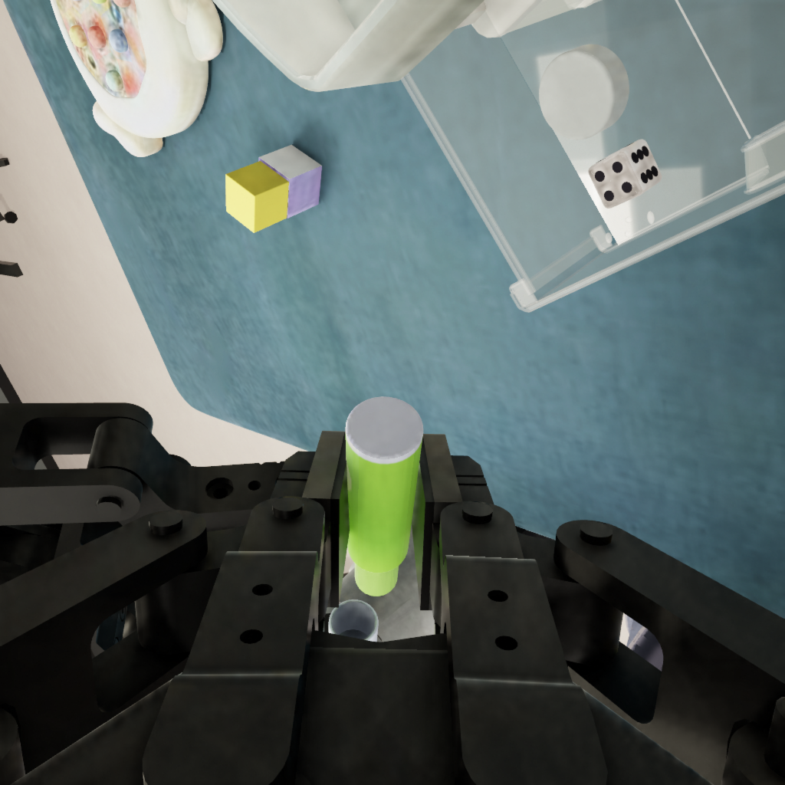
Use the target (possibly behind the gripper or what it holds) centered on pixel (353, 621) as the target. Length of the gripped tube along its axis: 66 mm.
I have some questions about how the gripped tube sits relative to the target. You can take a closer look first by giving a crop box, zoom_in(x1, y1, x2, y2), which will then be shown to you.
zoom_in(260, 460, 540, 740)
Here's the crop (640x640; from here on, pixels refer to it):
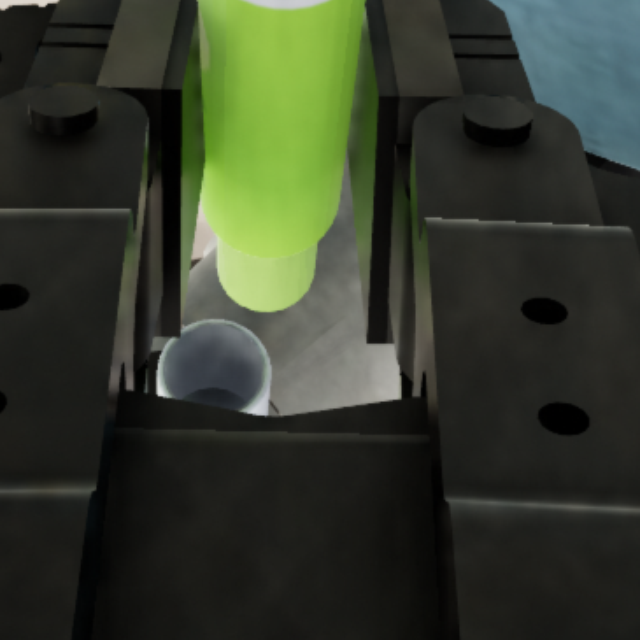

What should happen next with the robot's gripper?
Swing the gripped tube's rear end 7° away from the camera, pivoting on its leading end. Shift the gripped tube 5.5 mm left and 3.6 mm away from the camera. Then guide it straight in.
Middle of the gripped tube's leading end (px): [266, 265]
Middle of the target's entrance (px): [214, 368]
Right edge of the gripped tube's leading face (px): [315, 267]
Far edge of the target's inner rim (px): [217, 324]
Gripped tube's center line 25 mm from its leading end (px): [272, 160]
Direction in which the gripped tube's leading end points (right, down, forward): [-0.04, 0.63, 0.78]
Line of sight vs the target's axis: 28°
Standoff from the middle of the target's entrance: 31.6 mm
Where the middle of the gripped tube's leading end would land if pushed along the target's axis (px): [256, 397]
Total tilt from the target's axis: 7°
